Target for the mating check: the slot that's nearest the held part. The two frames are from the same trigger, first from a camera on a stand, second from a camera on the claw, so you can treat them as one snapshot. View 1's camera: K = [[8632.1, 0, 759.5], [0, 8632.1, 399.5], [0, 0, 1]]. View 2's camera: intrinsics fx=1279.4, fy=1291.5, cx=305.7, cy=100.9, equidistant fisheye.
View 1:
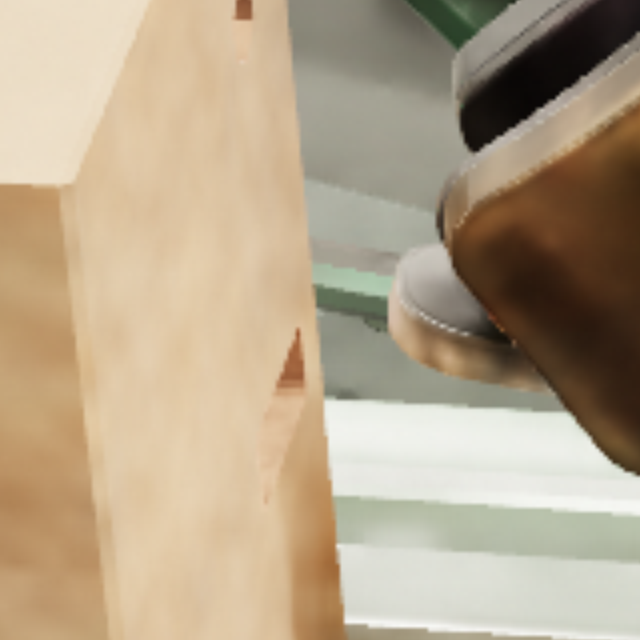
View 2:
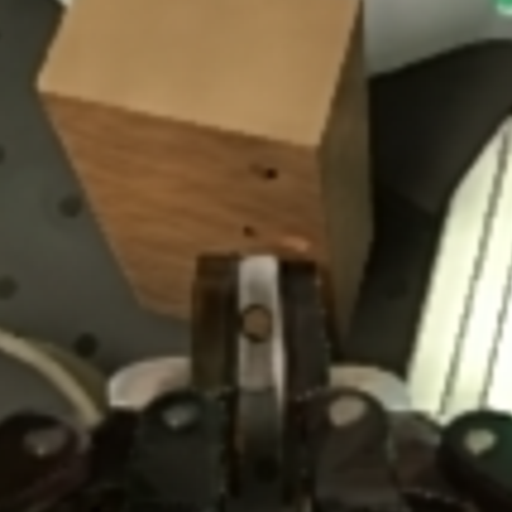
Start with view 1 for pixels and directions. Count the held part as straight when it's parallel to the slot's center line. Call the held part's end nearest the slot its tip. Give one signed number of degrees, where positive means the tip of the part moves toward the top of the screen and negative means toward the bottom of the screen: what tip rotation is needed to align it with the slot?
-8

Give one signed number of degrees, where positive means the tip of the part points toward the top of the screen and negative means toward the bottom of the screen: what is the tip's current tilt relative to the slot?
8

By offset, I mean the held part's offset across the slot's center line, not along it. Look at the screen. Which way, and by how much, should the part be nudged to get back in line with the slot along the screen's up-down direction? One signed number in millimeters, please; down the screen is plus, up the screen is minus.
+7.1 mm

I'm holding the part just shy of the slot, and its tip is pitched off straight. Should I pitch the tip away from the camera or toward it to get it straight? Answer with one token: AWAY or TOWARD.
AWAY

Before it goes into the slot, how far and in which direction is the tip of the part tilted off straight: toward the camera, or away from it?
19° toward the camera

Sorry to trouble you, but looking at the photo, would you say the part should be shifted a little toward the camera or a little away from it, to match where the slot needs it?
away
